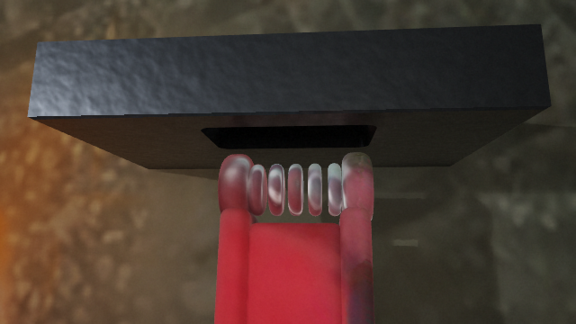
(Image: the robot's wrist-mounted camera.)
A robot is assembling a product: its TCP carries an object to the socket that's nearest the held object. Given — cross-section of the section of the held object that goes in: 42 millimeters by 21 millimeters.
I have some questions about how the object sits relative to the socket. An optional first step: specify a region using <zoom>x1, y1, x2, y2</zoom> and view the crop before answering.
<zoom>140, 4, 460, 324</zoom>
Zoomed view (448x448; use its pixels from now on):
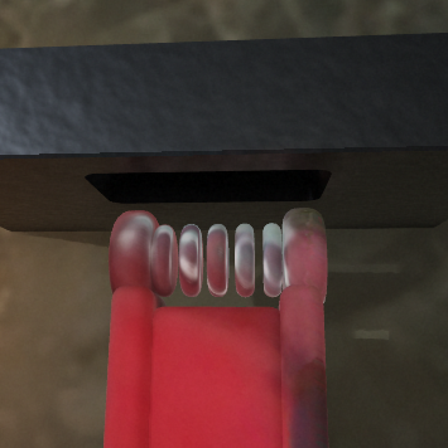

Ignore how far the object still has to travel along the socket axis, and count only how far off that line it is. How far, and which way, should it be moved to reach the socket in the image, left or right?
2 mm left

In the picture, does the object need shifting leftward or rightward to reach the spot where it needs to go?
It needs shifting leftward.

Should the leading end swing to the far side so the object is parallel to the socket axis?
No

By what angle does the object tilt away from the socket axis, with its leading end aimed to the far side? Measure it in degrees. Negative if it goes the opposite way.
4

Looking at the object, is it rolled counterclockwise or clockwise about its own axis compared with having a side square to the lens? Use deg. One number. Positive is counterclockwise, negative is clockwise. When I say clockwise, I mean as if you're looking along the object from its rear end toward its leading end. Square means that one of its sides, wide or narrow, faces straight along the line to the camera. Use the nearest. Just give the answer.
5

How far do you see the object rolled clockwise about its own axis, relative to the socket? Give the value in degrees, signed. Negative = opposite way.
-1

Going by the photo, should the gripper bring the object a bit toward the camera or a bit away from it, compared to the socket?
A bit toward the camera, 8 mm.

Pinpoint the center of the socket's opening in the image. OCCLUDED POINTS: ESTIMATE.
[209, 188]

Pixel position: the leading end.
[219, 211]

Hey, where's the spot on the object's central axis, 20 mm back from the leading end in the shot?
[218, 306]

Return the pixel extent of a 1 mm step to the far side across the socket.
1.3

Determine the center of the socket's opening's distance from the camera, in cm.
11.3 cm

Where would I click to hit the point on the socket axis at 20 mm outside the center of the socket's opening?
[209, 290]

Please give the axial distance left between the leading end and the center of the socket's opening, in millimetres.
3

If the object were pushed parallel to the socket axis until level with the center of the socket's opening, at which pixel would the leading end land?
[219, 198]

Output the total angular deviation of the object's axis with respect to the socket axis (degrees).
4
